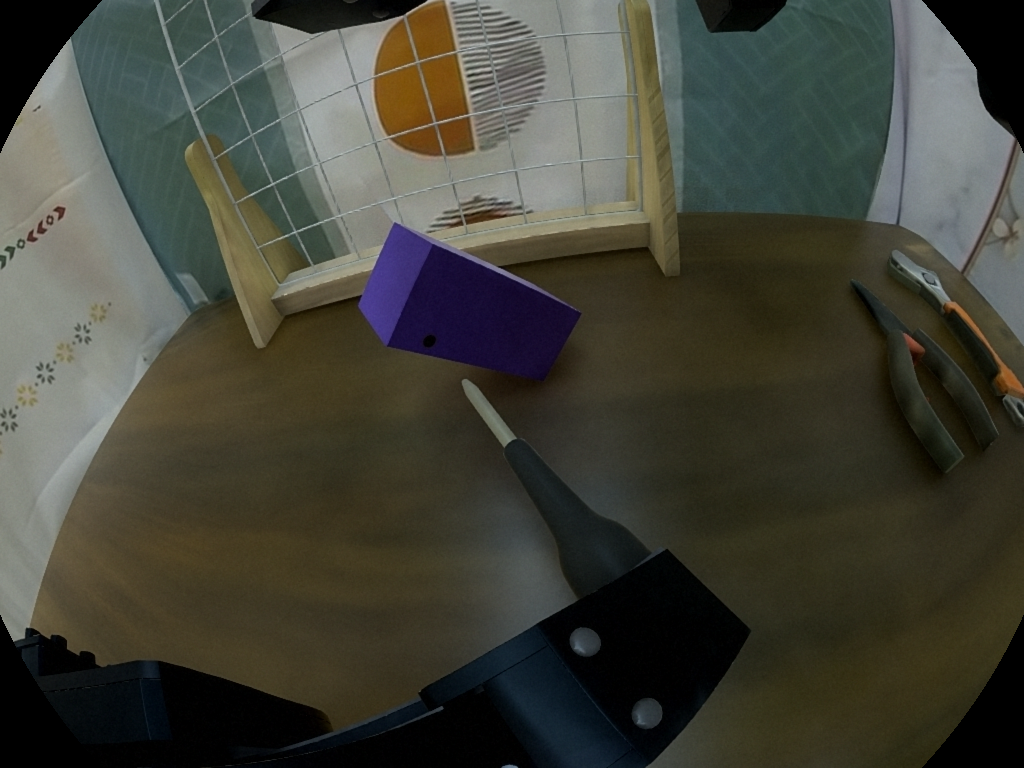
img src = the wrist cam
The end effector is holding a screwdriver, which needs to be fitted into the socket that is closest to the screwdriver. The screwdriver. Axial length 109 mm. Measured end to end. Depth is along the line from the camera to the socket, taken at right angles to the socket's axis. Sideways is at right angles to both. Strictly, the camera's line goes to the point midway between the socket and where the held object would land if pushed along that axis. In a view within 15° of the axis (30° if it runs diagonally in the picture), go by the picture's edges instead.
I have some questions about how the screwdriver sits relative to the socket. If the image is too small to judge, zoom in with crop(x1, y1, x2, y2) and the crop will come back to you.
crop(410, 310, 550, 450)
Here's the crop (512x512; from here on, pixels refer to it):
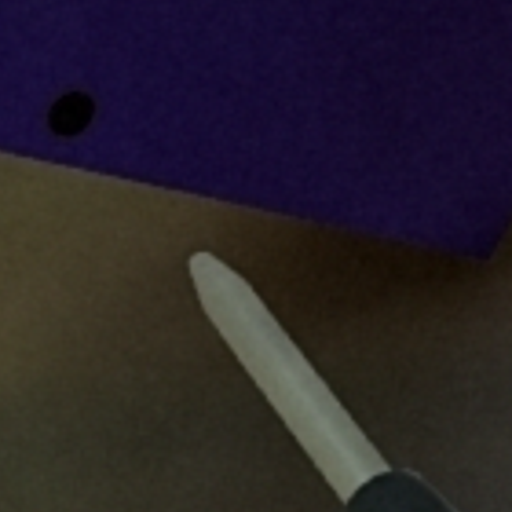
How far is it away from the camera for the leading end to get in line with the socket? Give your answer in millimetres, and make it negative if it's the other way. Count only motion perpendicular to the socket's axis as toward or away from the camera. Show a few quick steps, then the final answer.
Leading end at (200, 262), socket at (71, 114)
Gap along the axis ≈ 28.4 mm
Pushed straight in, it lands at (77, 129)
Its miss has a component of 15.2 px away from the camera
Scale that way ≈ 7.1 px/mm
Offset = 15.2 / 7.1 = 2.1 mm
So: -2.1
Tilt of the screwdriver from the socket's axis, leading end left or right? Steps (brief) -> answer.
Leading end at (200, 262)
30 mm back along its center line: (351, 464)
If it were straight, that would be at (375, 449)
The difference has a component of 28.2 px left
At about 12.01 px/mm, that's 28.2 / 12.01 = 2.3 mm
Its back end leans asin(2.3 / 30) = 4° that way, so its leading end points right
So: Right
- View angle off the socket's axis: 37°
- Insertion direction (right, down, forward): [-0.57, -0.52, 0.64]
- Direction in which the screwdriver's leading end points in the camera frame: [-0.50, -0.56, 0.66]
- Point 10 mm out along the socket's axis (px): (110, 156)
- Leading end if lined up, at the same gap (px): (194, 246)
